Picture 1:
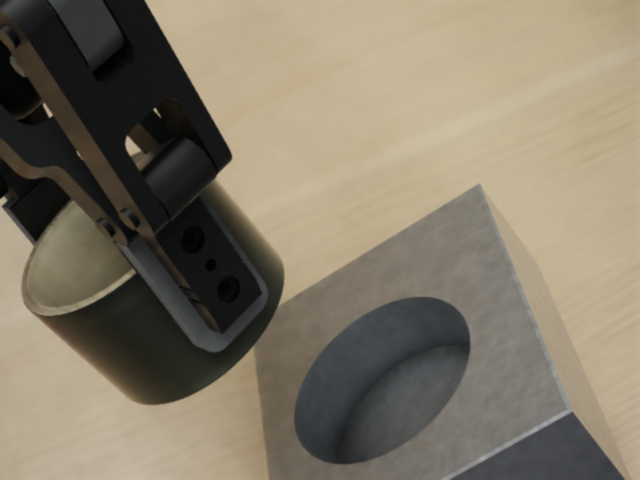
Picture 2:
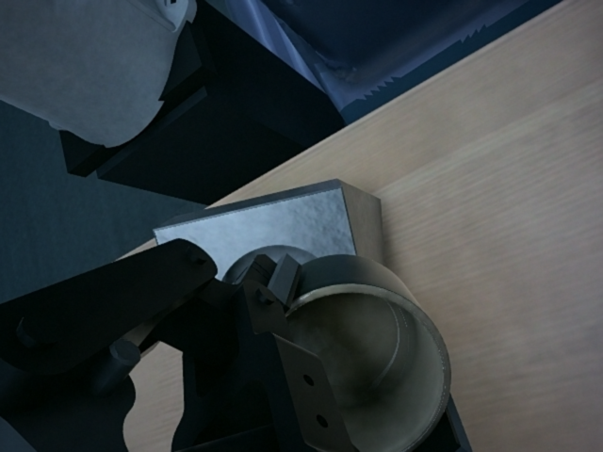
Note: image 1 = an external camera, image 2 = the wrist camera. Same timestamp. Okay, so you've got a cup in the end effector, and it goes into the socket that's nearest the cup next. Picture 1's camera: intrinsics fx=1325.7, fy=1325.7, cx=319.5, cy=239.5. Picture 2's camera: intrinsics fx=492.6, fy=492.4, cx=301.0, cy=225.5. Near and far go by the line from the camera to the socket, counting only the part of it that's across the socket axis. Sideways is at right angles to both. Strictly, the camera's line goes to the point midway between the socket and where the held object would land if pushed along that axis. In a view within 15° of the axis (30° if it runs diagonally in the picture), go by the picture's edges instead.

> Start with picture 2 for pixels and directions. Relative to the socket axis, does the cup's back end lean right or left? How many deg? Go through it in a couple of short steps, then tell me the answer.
Leading end at (340, 329)
30 mm back along its center line: (347, 367)
If it were straight, that would be at (347, 367)
The difference has a component of 0.3 px left
At about 3.38 px/mm, that's 0.3 / 3.38 = 0.1 mm
Its back end leans asin(0.1 / 30) = 0° that way
Answer: 0 deg

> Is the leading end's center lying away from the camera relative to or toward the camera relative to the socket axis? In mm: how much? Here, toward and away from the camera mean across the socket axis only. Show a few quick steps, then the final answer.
Picture 2: leading end at (340, 329), socket at (279, 306)
Picture 1: leading end at (200, 321), socket at (379, 377)
Let g be the gap along the axis, d the offset away from picture 2's camera, and s the offset to the right in picture 2
s ≈ 24.6 mm
In picture 2 it looks 4.3 mm out along the axis: 0.34 g + 0.93 d - 0.15 s = 4.3
In picture 1 it looks 42.3 mm out along the axis: 0.79 g + 0.52 d + 0.32 s = 42.3
Solving: g = 49.9 mm, d = -9.7 mm
Answer: 9.7 mm toward

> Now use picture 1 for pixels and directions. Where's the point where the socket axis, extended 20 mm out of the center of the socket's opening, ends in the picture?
(341, 333)

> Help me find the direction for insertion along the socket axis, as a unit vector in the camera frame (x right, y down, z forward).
[0.55, 0.65, 0.52]

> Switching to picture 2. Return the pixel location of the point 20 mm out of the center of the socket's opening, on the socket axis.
(276, 322)

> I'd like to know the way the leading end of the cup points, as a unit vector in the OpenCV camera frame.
[0.01, -0.17, 0.98]

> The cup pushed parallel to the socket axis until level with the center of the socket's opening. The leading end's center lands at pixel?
(333, 287)

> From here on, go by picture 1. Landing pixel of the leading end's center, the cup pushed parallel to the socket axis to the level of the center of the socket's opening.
(304, 429)
